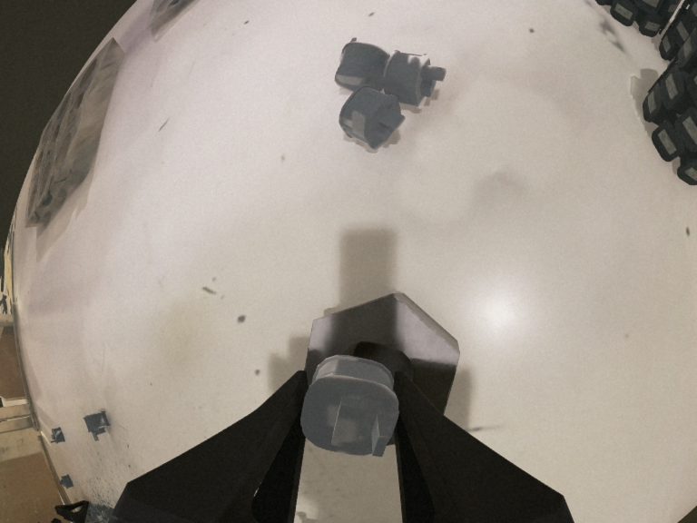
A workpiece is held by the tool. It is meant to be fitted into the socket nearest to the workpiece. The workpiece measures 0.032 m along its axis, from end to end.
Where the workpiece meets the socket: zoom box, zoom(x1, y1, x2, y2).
zoom(240, 240, 440, 440)
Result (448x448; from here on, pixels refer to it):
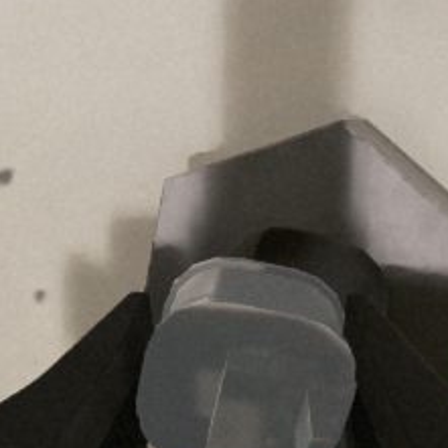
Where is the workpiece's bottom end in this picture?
[249, 342]
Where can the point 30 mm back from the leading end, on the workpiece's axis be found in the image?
[241, 439]
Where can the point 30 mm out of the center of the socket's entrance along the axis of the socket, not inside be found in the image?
[253, 363]
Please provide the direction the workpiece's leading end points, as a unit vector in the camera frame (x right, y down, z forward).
[0.05, -0.03, 1.00]
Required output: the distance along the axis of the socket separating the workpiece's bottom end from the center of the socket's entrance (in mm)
18.0 mm
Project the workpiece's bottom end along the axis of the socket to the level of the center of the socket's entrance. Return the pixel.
[277, 314]
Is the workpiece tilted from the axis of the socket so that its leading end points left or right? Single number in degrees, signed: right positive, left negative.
-16
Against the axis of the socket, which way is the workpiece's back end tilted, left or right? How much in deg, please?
right, 16°
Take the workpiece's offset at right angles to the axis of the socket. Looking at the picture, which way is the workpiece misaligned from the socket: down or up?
Down
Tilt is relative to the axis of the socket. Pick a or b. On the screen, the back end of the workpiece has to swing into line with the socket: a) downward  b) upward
b
